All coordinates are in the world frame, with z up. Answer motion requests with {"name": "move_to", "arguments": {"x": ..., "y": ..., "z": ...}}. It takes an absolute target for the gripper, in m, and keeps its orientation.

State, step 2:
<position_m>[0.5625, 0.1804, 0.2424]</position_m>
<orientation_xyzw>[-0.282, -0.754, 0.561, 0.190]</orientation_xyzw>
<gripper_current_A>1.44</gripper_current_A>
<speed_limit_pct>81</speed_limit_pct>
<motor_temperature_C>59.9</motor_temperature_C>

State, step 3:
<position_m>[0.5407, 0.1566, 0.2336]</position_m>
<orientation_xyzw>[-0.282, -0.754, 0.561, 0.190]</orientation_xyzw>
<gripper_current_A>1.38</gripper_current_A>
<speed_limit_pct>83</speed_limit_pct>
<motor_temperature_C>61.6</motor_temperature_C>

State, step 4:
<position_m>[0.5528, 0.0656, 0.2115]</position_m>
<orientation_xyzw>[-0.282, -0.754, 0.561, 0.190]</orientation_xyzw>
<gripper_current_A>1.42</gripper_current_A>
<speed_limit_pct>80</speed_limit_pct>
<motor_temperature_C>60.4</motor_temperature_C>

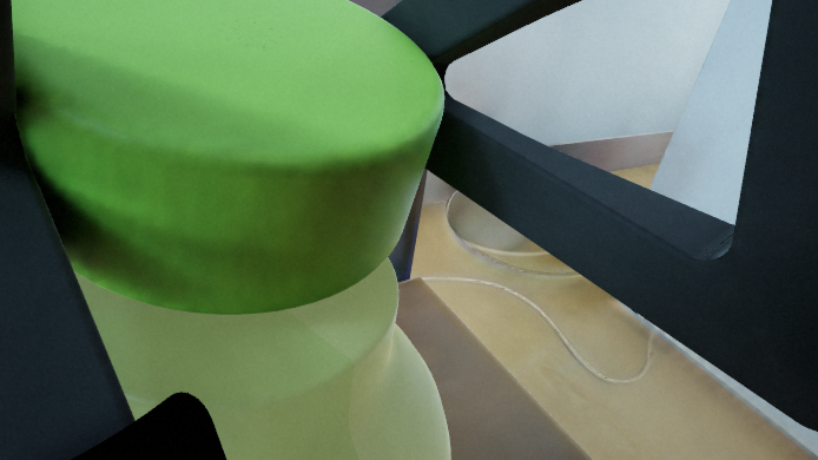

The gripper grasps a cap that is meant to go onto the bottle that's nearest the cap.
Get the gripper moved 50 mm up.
{"name": "move_to", "arguments": {"x": 0.5528, "y": 0.0656, "z": 0.2615}}

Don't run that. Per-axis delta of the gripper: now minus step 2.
[-0.0097, -0.1148, -0.0309]

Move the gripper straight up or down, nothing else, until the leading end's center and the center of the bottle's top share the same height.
{"name": "move_to", "arguments": {"x": 0.5528, "y": 0.0656, "z": 0.2042}}
